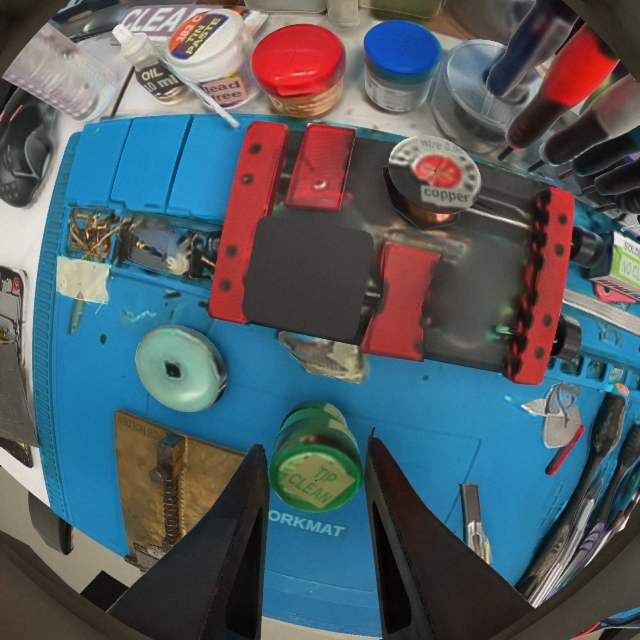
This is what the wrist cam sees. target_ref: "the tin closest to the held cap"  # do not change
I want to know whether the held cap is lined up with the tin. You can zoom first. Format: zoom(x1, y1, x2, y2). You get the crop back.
zoom(230, 350, 400, 520)
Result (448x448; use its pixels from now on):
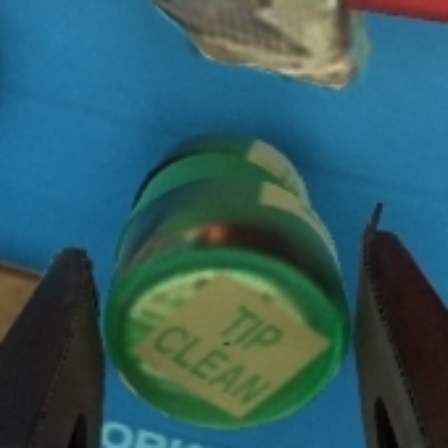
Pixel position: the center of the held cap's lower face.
(227, 275)
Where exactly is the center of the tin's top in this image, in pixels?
(205, 271)
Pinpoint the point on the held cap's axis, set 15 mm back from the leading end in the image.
(227, 334)
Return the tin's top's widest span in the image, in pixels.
186 px
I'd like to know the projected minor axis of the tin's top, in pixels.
158 px
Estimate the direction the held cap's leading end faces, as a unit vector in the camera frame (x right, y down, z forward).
[0.00, -0.10, 1.00]
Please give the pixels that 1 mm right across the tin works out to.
7.1
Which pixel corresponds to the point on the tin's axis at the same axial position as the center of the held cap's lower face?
(200, 287)
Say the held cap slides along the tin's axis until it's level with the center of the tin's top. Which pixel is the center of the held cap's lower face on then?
(232, 259)
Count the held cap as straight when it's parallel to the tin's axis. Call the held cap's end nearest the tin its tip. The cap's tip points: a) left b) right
a
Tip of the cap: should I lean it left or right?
Right.
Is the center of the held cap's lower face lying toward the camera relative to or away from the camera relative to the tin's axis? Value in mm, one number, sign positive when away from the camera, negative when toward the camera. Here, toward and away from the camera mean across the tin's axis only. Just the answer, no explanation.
-3.1
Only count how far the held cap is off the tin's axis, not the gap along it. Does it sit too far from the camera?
No.
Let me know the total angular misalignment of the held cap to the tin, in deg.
7°
